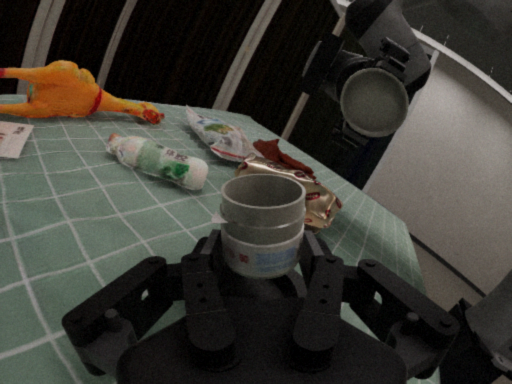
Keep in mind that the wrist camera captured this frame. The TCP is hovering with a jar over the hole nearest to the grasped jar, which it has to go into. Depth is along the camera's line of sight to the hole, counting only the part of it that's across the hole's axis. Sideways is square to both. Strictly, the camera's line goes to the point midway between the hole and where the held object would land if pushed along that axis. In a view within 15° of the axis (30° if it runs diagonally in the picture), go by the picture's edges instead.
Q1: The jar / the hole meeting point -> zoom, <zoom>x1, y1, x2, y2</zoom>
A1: <zoom>180, 174, 390, 384</zoom>
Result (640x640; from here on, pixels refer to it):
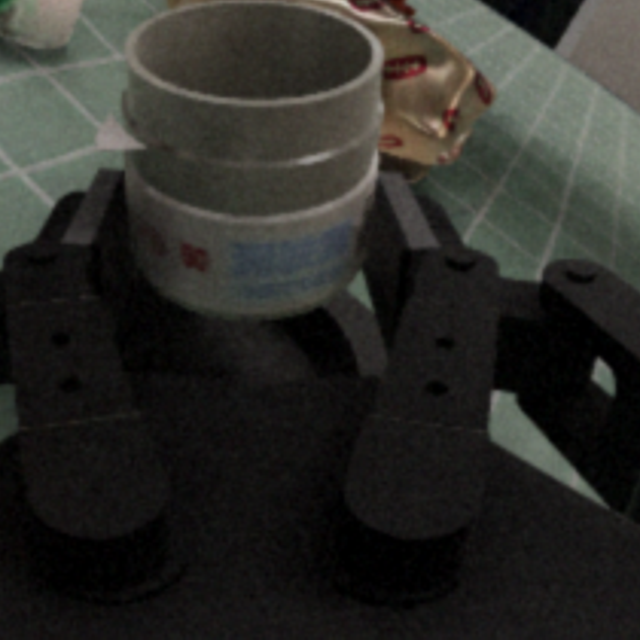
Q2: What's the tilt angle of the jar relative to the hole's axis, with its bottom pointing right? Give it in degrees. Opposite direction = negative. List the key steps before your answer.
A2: Bottom at (248, 247)
30 mm back along its center line: (252, 122)
If it were straight, that would be at (320, 136)
The difference has a component of 63.0 px left
At about 5.3 px/mm, that's 63.0 / 5.3 = 11.9 mm
Its tail end leans asin(11.9 / 30) = 23° that way, so its bottom points right
Answer: 23
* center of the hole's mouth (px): (264, 339)
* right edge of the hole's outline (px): (355, 399)
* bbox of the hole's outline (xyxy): [160, 259, 359, 430]
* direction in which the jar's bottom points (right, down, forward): [-0.01, 0.91, 0.41]
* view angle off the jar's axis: 51°
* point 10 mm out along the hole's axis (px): (285, 311)
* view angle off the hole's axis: 51°
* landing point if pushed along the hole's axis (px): (204, 314)
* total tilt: 26°
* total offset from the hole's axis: 15.1 mm
